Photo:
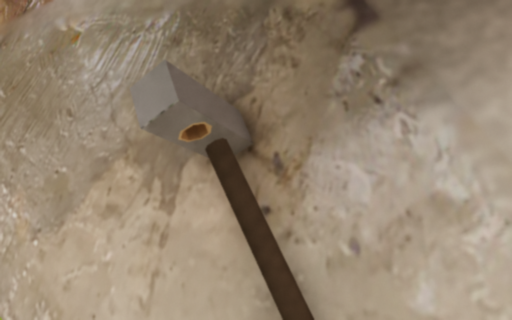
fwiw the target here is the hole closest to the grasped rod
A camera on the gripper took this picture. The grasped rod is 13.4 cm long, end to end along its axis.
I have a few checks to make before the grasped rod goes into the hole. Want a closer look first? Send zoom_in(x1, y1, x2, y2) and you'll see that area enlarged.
zoom_in(140, 80, 260, 200)
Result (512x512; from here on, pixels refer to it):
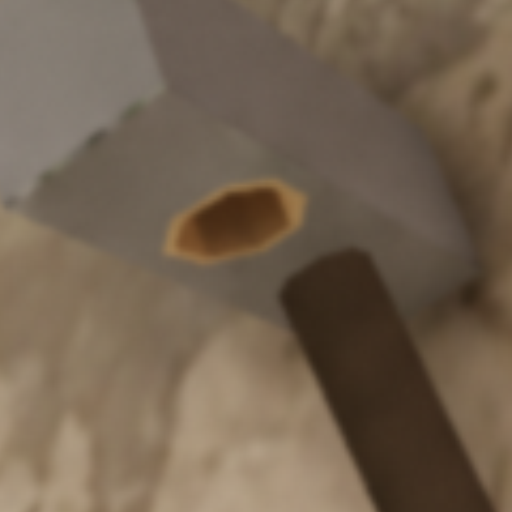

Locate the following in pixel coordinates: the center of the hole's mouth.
[235, 224]

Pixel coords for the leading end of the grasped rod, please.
[324, 274]

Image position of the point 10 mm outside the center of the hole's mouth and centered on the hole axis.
[258, 290]

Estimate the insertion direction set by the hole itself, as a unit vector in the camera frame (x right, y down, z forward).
[-0.35, -0.82, 0.45]

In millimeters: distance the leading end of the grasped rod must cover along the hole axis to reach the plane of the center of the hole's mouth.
13.0 mm

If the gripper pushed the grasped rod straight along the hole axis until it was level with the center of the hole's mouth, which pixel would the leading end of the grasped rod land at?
[291, 188]

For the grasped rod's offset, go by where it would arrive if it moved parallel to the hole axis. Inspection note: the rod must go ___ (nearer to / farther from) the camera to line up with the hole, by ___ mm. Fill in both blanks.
Farther from, 3.4 mm

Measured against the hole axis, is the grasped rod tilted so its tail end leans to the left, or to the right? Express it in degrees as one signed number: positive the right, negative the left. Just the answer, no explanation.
5

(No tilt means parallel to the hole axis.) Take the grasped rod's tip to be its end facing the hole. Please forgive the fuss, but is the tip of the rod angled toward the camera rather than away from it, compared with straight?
Yes

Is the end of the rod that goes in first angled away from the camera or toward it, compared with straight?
toward

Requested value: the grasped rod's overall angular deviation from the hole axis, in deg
9
